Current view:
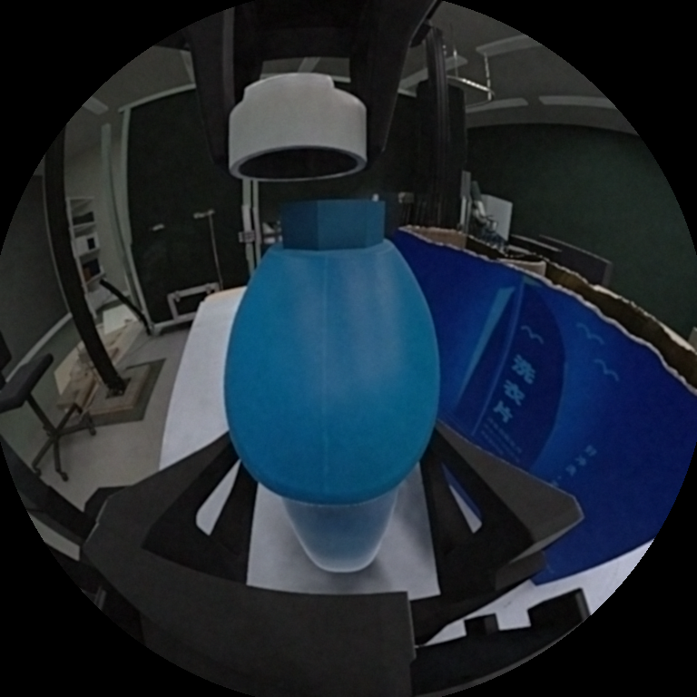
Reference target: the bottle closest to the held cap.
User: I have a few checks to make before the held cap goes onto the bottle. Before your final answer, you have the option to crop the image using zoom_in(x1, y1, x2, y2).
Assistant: zoom_in(150, 30, 410, 290)
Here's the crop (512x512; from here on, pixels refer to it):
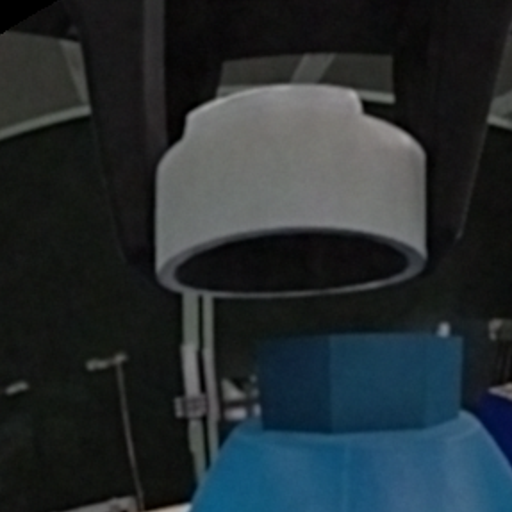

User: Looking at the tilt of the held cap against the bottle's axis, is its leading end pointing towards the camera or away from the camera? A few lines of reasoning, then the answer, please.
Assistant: Leading end at [291, 270]
20 mm back along its center line: [292, 135]
If it were straight, that would be at [291, 128]
The difference has a component of 6.4 px away from the camera
At about 2.95 px/mm, that's 6.4 / 2.95 = 2.2 mm
Its rear end leans asin(2.2 / 20) = 6° that way, so its leading end points towards the camera
Answer: towards

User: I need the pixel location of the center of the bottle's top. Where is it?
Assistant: [353, 335]

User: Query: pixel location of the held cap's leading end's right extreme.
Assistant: [424, 268]

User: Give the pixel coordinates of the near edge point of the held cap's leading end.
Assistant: [280, 229]

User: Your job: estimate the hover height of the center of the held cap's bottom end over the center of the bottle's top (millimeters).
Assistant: 8.8 mm

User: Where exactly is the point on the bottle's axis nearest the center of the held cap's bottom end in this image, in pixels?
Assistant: [353, 269]

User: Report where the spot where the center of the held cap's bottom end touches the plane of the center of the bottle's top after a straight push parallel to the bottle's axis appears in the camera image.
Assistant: [293, 338]
